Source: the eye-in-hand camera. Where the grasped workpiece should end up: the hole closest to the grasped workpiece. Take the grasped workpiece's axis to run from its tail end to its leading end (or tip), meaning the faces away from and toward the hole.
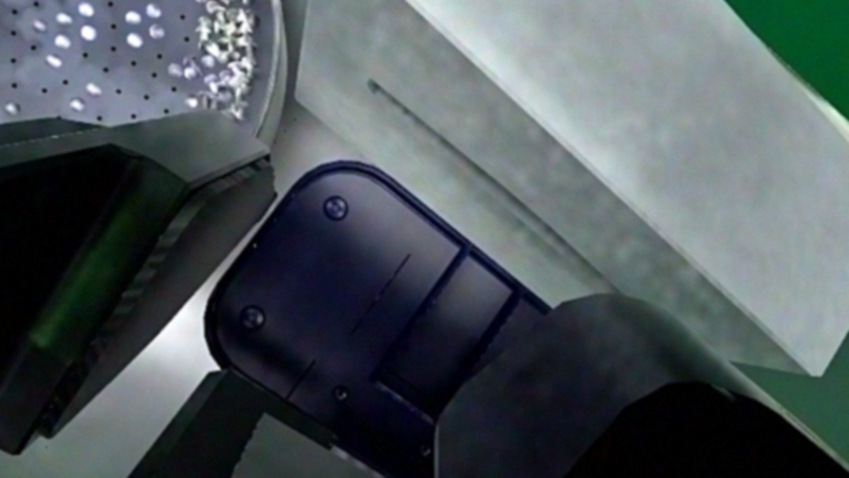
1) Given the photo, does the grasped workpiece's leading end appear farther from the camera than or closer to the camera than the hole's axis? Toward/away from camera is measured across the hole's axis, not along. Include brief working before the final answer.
Leading end at (495, 263), hole at (519, 210)
Gap along the axis ≈ 12.6 mm
Pushed straight in, it lands at (535, 206)
Its miss has a component of 12.2 px closer to the camera
Scale that way ≈ 1.83 px/mm
Offset = 12.2 / 1.83 = 6.7 mm
Answer: closer

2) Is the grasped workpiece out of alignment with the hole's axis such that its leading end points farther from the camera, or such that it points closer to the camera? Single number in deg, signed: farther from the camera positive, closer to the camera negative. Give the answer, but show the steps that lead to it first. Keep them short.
If it were straight, the grasped workpiece would be seen about 77° from end-on
It's seen about 76° from end-on
Its tail end leans 77 - 76 = 1° closer to the camera, so its leading end points farther from the camera
Answer: 1
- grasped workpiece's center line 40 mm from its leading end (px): (361, 456)
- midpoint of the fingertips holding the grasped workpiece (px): (439, 337)
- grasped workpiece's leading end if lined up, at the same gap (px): (482, 263)
